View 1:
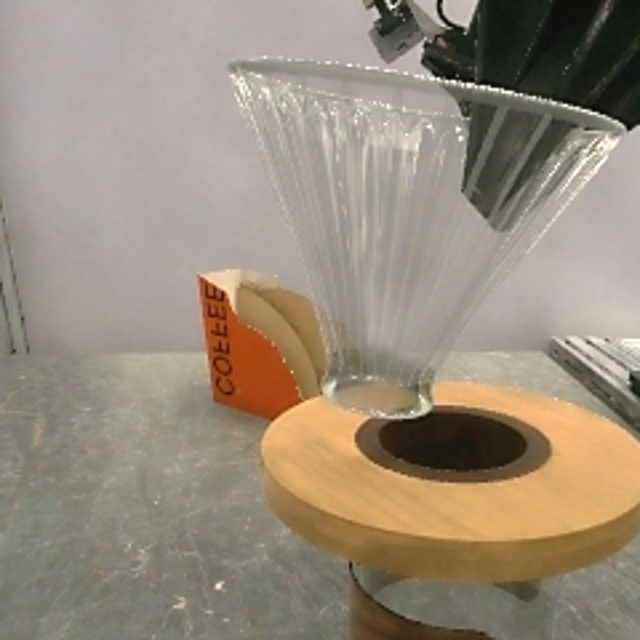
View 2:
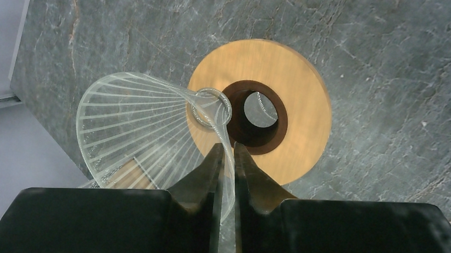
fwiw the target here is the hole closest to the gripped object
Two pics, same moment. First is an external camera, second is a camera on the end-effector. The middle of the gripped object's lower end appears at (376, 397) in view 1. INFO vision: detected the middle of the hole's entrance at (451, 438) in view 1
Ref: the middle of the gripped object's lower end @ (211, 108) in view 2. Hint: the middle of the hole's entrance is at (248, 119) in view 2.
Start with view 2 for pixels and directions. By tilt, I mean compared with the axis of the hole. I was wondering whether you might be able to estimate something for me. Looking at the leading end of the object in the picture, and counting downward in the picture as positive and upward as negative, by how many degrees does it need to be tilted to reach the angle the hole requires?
+6°

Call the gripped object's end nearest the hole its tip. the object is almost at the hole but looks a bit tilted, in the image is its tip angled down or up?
its tip is angled up.

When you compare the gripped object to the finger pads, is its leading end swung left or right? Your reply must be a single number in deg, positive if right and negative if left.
20

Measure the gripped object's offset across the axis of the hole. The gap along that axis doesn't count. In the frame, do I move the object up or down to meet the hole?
down

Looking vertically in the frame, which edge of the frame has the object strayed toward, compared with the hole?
The top edge

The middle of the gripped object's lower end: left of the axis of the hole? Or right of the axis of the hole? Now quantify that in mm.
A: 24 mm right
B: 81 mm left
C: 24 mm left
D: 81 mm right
C

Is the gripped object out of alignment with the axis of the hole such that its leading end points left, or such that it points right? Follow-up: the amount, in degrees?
5° left

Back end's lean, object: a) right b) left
a
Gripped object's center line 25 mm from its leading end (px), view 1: (390, 314)
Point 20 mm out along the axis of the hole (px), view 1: (455, 378)
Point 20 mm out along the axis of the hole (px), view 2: (238, 127)
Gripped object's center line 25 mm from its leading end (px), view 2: (196, 121)
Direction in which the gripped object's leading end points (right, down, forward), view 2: [0.37, -0.42, 0.83]
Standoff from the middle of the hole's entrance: 17 mm
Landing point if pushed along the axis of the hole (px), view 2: (221, 103)
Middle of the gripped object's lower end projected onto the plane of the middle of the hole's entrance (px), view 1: (375, 449)

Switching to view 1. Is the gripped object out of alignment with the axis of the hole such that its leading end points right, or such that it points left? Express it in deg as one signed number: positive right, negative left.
-8

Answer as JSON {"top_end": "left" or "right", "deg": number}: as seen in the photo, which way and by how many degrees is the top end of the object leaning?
{"top_end": "right", "deg": 8}
